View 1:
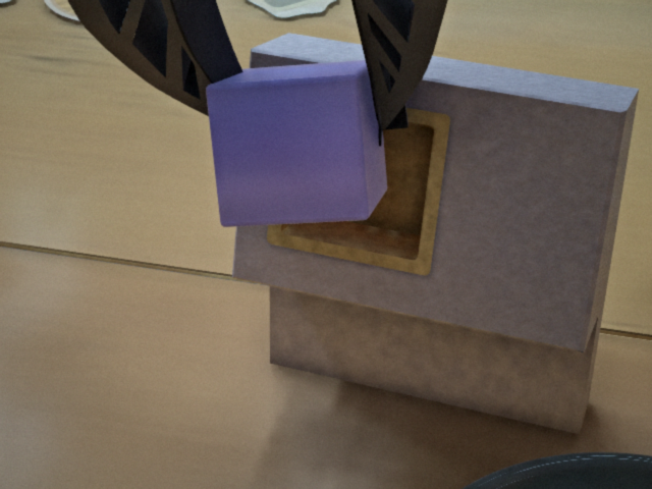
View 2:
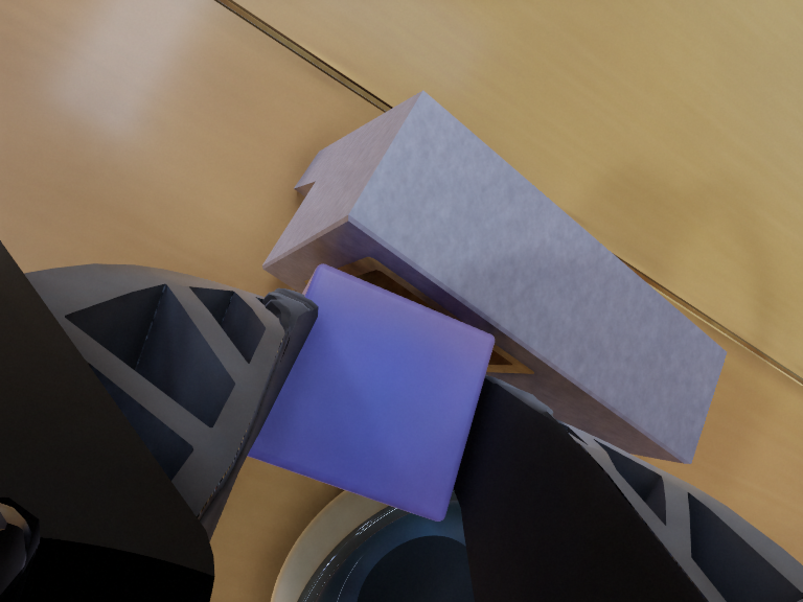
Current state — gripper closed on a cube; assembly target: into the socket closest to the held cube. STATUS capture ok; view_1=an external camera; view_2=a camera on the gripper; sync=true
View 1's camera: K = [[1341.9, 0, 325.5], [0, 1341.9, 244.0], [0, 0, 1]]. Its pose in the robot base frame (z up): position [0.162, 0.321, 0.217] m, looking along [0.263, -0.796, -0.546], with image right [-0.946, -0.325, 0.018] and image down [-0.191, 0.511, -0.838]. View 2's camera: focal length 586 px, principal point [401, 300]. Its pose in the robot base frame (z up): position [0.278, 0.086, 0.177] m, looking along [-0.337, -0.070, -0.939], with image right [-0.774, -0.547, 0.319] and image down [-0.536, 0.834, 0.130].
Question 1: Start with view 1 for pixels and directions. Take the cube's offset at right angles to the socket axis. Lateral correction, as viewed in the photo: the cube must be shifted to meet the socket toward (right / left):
Right
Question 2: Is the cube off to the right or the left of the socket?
It's off to the left.
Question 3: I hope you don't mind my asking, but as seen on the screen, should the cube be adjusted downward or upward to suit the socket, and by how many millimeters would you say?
Downward, 11.9 mm
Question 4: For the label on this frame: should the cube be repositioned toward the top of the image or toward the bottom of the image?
Bottom
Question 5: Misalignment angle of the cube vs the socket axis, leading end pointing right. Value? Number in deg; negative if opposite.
-8
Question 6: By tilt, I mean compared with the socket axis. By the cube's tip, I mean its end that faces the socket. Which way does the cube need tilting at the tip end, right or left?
Right
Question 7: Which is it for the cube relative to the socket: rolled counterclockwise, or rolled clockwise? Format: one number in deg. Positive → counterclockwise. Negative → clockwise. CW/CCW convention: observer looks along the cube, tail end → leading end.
12
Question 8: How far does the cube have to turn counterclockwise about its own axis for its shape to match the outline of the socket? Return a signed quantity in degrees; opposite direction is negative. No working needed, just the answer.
-12
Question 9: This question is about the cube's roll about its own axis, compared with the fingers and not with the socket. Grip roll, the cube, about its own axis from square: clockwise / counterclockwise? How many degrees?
Clockwise, 1°
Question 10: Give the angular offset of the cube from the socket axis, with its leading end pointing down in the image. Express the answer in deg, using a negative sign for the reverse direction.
3
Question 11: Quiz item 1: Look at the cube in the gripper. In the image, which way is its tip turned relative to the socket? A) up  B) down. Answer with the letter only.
B
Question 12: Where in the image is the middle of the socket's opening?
[355, 181]
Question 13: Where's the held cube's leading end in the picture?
[314, 130]
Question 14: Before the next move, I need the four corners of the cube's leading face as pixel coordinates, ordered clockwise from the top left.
[239, 68], [377, 58], [388, 191], [253, 198]
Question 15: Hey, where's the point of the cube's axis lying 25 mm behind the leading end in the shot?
[290, 150]
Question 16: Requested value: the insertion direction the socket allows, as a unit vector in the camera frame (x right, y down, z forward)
[0.31, -0.28, 0.91]
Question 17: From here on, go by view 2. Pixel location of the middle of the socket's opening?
[410, 324]
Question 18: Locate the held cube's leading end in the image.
[386, 318]
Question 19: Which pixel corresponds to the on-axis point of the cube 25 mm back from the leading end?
[336, 460]
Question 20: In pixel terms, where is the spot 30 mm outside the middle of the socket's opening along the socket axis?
[336, 465]
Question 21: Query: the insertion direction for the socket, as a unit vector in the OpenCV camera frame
[0.45, -0.84, 0.31]
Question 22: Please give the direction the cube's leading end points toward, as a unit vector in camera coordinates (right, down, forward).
[0.31, -0.89, 0.32]
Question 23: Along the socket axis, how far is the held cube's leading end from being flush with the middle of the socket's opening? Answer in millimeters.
4.9 mm
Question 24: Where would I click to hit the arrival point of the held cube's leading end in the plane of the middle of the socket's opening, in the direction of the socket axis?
[399, 294]
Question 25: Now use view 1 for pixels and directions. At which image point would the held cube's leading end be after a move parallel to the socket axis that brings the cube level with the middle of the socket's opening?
[321, 125]
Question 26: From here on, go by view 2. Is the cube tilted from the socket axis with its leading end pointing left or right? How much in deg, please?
Left, 9°
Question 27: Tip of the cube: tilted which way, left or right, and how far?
9° to the left
